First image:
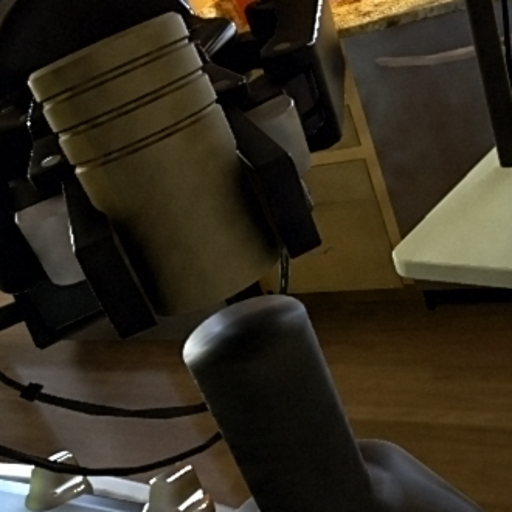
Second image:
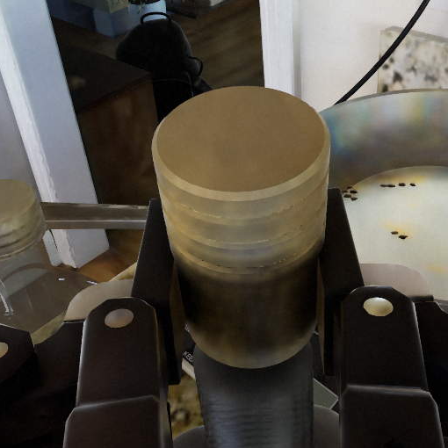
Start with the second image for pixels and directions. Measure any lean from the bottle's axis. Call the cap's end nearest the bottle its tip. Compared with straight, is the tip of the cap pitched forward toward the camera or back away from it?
The tip is pitched back away from the camera.
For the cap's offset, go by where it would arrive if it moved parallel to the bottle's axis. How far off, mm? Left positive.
-0.8 mm
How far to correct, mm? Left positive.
0.8 mm
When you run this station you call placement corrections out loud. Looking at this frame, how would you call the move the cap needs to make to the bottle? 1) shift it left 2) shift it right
1
